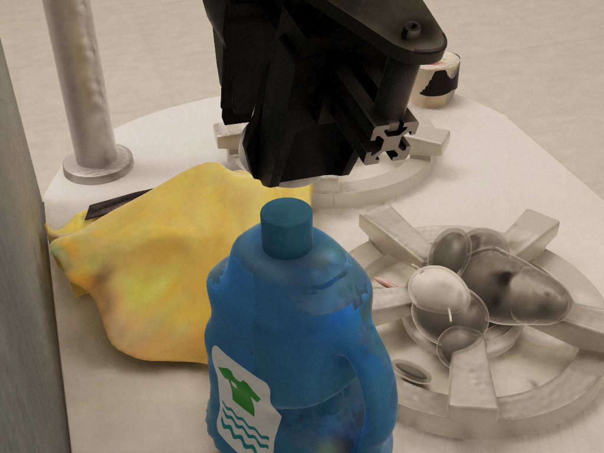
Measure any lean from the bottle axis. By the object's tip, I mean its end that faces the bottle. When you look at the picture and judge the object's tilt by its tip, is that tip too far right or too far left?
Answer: The tip is too far left.
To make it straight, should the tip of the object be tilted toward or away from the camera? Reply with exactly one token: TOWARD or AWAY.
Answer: TOWARD
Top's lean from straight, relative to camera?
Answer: 11° toward the camera.
